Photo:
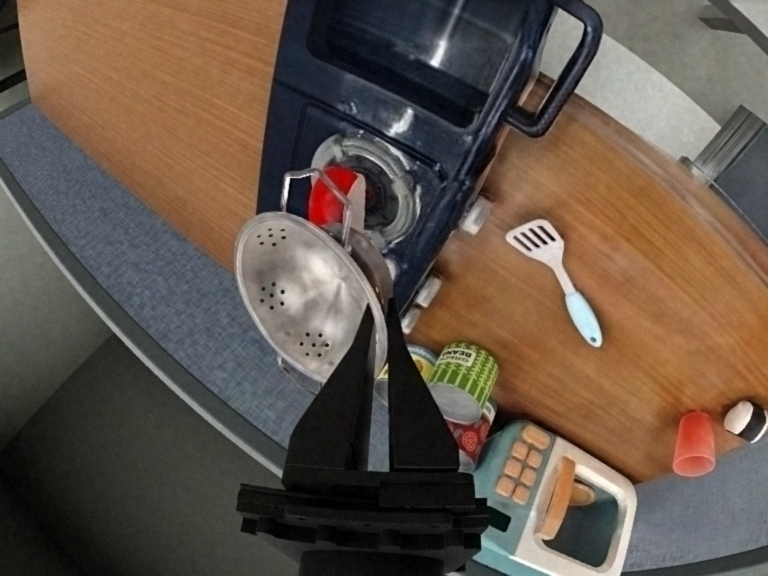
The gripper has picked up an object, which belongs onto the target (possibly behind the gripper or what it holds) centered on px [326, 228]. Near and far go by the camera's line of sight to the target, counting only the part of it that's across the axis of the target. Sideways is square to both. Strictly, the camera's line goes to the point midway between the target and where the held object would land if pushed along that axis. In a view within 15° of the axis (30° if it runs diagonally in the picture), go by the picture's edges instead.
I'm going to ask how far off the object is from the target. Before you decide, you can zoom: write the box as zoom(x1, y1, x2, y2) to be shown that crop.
zoom(270, 170, 460, 360)
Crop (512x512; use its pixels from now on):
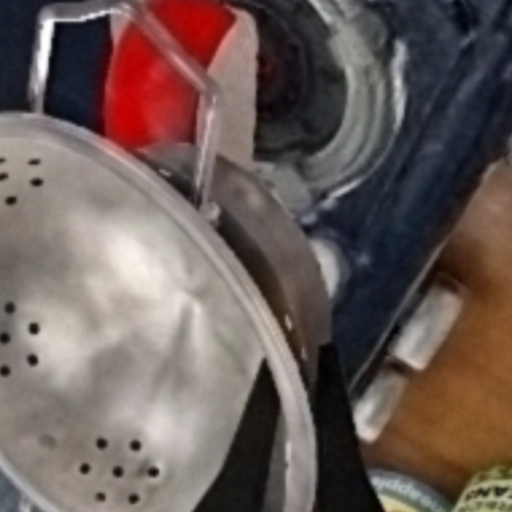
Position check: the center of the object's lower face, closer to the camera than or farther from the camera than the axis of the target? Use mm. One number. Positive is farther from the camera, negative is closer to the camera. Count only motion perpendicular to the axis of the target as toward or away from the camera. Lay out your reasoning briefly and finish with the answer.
Leading end at (206, 281), target at (153, 157)
Gap along the axis ≈ 23.6 mm
Pushed straight on, it lands at (264, 218)
Its miss has a component of 37.8 px closer to the camera
Scale that way ≈ 2.99 px/mm
Offset = 37.8 / 2.99 = 12.6 mm
Answer: -12.6
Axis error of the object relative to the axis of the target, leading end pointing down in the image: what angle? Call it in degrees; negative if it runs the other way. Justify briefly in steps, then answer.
Leading end at (206, 281)
30 mm back along its center line: (110, 353)
If it were straight, that would be at (120, 374)
The difference has a component of 23.1 px up in the image
At about 5.37 px/mm, that's 23.1 / 5.37 = 4.3 mm
Its tail end leans asin(4.3 / 30) = 8° that way, so its leading end points down in the image
Answer: 8
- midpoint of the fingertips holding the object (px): (305, 366)
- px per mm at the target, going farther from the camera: 2.9
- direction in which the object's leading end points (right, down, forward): [0.53, -0.47, 0.71]
